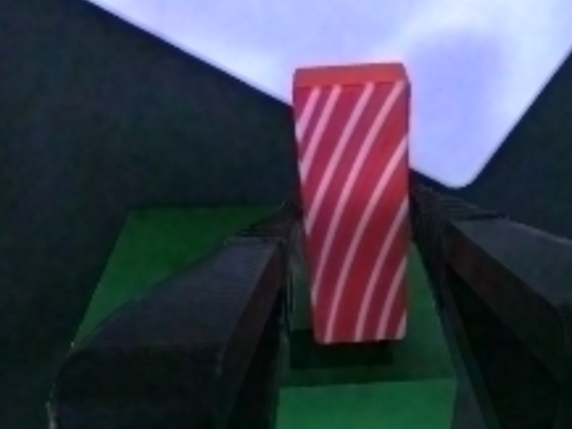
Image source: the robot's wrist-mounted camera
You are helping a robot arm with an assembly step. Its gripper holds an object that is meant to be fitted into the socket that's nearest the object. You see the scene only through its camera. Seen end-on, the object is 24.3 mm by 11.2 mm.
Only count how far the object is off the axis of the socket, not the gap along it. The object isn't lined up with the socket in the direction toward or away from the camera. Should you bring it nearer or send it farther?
Nearer
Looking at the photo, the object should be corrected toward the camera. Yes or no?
Yes
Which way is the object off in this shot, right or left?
It's off to the right.
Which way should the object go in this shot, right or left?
It should go left.
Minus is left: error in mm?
5.1 mm
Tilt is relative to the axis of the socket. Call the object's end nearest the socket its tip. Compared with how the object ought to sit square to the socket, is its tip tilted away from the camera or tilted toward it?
Away from the camera
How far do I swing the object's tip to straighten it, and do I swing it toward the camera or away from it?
3.5°, toward the camera
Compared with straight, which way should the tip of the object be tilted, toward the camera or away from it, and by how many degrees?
Toward the camera, 3.5°
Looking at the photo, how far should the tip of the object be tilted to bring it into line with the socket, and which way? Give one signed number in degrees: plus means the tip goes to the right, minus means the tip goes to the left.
-3.3°
